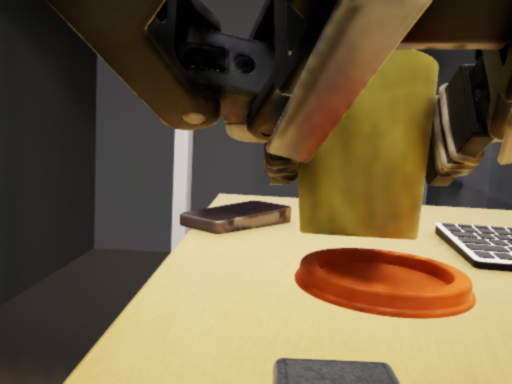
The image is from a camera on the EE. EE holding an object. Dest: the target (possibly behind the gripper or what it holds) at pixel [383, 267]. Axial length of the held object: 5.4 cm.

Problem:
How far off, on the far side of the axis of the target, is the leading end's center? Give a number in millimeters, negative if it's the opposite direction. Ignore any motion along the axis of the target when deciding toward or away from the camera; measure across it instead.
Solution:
8.0

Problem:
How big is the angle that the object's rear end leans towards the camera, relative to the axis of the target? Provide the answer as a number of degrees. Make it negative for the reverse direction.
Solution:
-11.3

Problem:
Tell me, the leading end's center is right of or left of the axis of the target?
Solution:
left

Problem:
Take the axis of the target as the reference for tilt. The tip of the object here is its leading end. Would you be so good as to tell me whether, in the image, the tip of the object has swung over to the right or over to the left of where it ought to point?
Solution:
It has swung 2.3° over to the right.
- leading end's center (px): (357, 236)
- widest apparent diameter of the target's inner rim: 137 px
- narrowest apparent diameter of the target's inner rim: 33 px
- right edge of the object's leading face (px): (417, 240)
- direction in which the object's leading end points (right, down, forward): [-0.06, 1.00, -0.08]
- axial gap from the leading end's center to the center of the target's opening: 7.0 mm
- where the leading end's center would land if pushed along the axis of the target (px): (355, 258)
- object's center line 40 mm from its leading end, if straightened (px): (367, 108)
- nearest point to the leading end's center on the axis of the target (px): (385, 244)
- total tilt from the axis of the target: 11.6 degrees
